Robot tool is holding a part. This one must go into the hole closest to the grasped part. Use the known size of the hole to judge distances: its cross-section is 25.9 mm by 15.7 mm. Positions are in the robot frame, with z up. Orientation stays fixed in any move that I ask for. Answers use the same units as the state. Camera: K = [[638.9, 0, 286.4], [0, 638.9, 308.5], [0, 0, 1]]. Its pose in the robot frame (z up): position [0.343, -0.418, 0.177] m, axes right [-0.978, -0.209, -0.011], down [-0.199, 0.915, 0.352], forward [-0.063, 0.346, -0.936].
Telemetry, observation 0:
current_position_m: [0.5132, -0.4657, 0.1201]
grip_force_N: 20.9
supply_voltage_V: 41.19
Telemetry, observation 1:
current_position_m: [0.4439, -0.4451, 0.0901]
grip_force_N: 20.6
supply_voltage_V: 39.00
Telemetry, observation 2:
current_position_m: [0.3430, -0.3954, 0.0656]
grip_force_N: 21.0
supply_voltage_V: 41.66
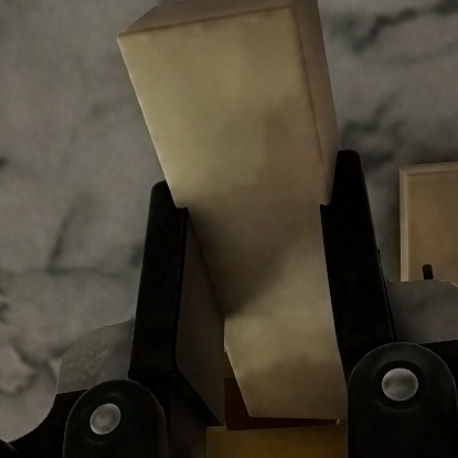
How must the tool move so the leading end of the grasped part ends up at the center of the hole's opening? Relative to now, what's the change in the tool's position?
[0.0071, 0.0045, -0.0021]
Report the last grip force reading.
21.0 N
